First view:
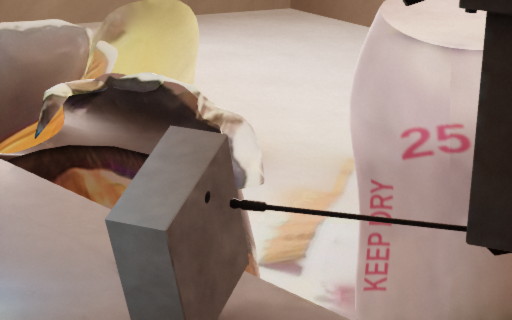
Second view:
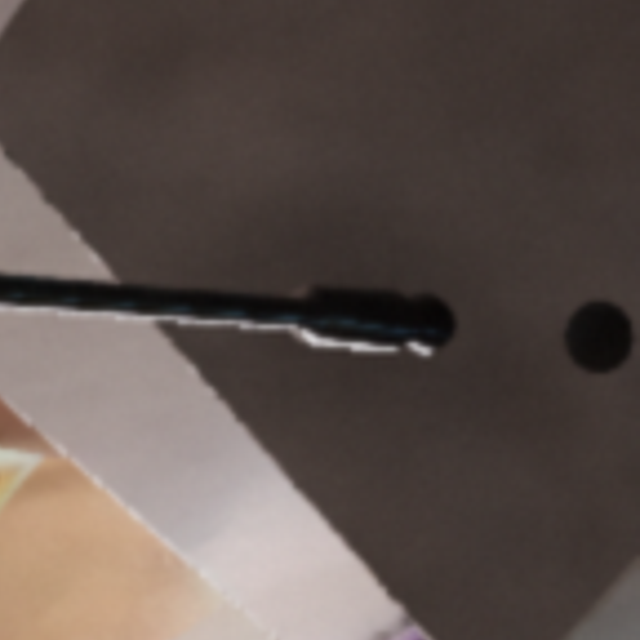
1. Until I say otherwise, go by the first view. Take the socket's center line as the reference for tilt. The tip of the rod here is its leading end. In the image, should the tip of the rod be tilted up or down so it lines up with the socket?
up
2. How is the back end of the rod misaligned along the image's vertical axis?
Tilted up
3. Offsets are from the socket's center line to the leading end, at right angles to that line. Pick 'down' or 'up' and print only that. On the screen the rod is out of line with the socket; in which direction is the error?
down
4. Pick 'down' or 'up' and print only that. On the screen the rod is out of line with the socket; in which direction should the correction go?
up
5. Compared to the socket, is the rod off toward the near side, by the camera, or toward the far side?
Toward the far side, 7.1 mm.
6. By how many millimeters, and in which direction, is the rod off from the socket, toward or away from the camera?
7.1 mm away from the camera
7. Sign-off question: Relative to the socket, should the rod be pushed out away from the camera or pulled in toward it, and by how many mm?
In toward the camera, 7.1 mm
